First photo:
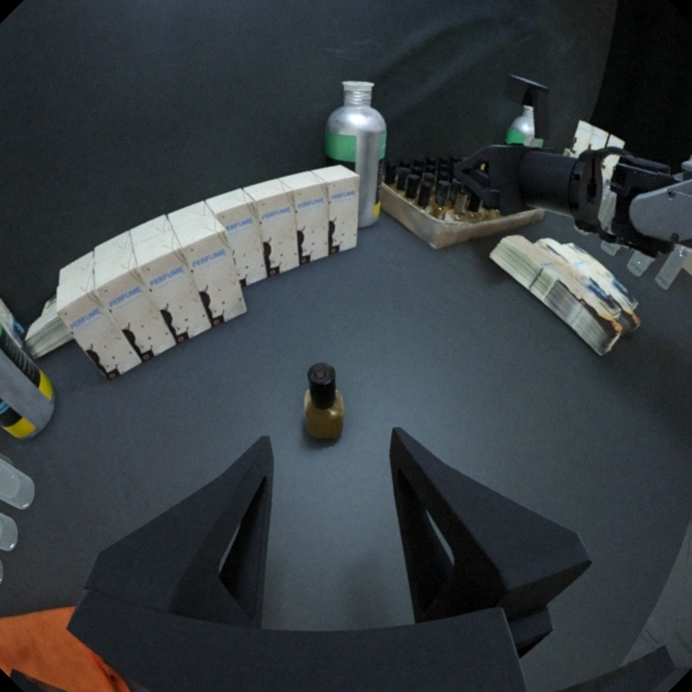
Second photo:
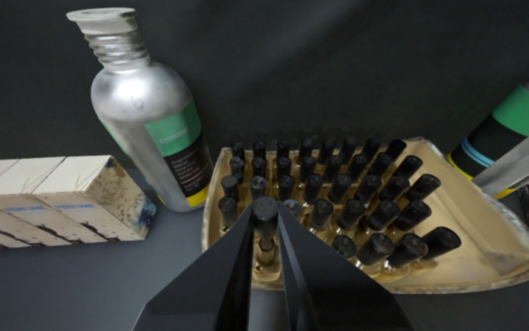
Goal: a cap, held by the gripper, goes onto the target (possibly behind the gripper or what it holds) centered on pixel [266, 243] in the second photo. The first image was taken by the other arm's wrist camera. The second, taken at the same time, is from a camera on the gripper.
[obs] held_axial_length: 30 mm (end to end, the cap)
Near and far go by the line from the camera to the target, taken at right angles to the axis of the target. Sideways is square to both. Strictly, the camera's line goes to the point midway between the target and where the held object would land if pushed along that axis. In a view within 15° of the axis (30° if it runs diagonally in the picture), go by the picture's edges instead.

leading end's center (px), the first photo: (462, 180)
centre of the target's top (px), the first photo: (462, 193)
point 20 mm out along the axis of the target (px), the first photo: (465, 178)
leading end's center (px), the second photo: (266, 228)
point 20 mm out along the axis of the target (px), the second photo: (266, 231)
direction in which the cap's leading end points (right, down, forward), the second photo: [0.03, 0.67, 0.74]
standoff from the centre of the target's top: 15.4 mm
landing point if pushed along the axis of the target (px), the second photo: (266, 237)
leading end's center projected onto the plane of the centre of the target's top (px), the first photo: (459, 191)
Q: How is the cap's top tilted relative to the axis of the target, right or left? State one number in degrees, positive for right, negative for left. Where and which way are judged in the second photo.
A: -2
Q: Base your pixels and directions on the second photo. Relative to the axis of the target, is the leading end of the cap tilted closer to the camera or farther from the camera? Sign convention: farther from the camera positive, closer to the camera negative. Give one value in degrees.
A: 2
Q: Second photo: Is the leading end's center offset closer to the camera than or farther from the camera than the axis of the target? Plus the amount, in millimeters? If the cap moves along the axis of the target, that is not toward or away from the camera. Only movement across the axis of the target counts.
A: 4.3 mm farther
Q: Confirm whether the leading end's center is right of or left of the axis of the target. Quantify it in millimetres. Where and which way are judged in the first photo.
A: 3.5 mm left
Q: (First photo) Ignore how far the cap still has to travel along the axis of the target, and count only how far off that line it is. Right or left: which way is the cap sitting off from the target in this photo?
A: left
